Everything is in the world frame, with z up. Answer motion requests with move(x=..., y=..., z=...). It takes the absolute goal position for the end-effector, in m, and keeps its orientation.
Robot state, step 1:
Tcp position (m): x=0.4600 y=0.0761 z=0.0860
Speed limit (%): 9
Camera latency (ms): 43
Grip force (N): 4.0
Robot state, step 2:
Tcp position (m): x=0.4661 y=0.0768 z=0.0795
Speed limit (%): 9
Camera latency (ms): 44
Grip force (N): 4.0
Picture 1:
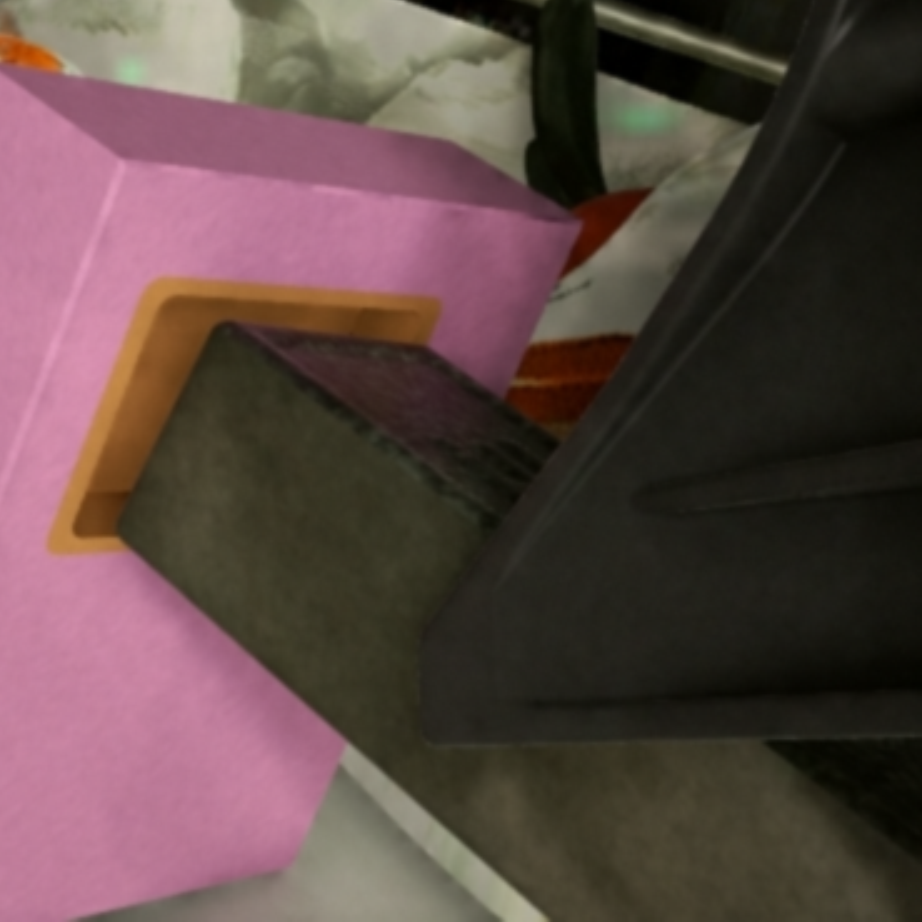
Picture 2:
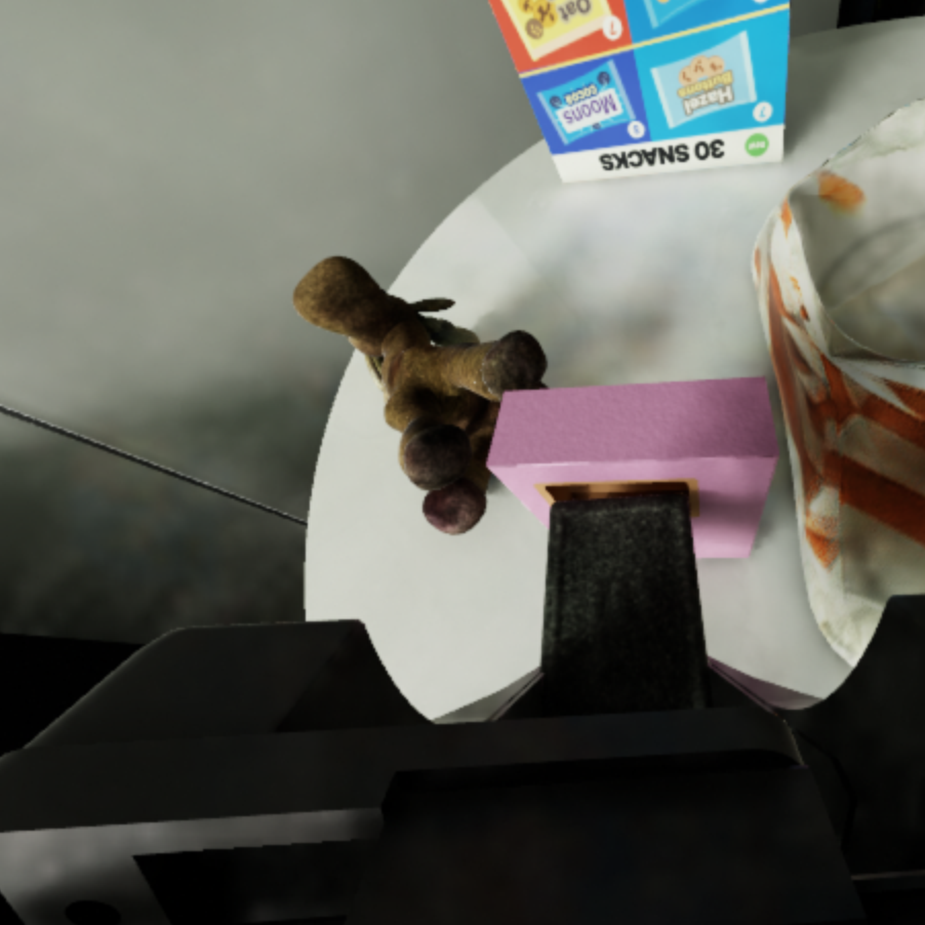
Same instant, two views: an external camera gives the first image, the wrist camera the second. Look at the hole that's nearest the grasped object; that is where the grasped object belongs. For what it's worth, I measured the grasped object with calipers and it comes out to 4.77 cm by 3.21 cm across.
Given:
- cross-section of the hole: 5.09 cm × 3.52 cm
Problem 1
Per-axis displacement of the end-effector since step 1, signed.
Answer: x=0.0061 y=0.0007 z=-0.0065
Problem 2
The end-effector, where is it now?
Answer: x=0.4661 y=0.0768 z=0.0795
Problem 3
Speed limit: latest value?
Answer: 9%
